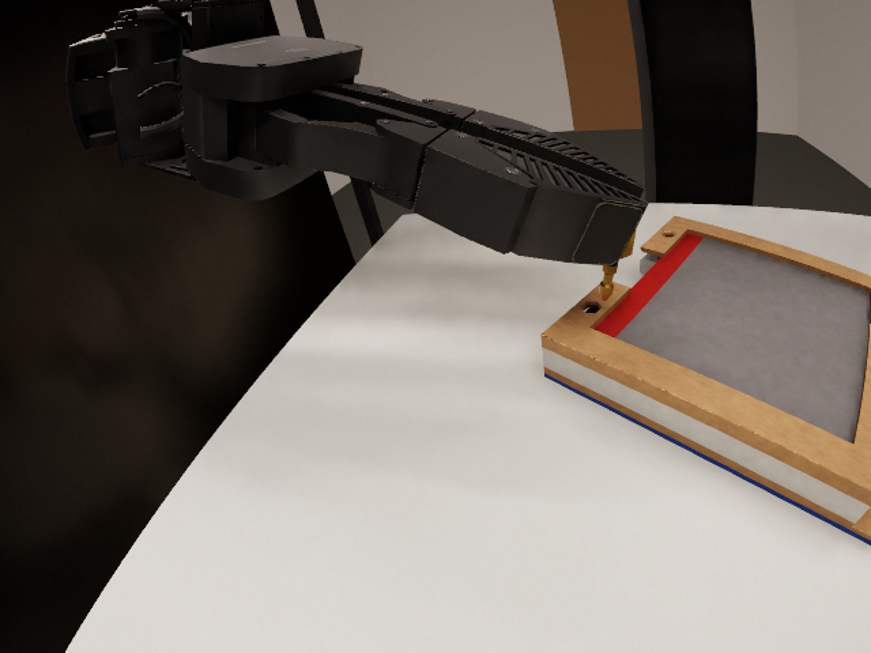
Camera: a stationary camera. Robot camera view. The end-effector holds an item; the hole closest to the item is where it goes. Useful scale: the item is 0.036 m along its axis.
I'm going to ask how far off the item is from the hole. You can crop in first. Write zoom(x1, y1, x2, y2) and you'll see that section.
zoom(520, 210, 660, 350)
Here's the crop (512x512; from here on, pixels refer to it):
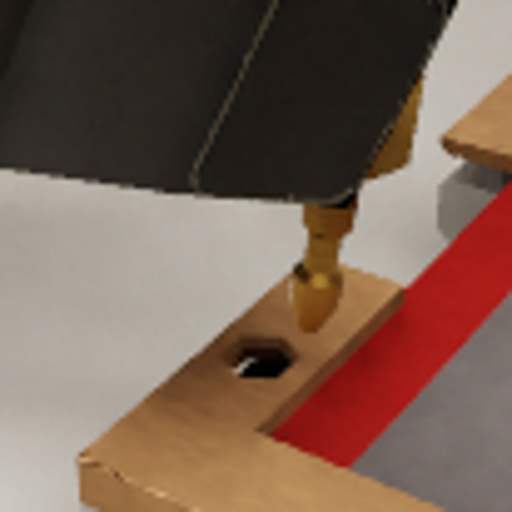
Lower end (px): (308, 328)
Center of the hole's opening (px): (260, 356)
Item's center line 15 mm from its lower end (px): (328, 218)
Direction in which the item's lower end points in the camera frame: [0.07, 0.78, 0.62]

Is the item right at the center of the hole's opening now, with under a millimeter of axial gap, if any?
No
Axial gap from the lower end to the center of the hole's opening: 8 mm
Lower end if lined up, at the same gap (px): (259, 300)
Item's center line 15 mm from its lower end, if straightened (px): (307, 216)
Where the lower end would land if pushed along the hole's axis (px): (308, 386)

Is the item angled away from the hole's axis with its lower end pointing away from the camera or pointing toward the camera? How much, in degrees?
0°

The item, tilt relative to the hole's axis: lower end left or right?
Left

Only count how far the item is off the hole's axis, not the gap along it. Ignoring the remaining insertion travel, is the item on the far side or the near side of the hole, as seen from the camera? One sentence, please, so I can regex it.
It is on the near side.

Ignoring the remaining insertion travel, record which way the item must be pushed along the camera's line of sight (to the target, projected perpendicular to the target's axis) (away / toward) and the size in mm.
Away, 6 mm
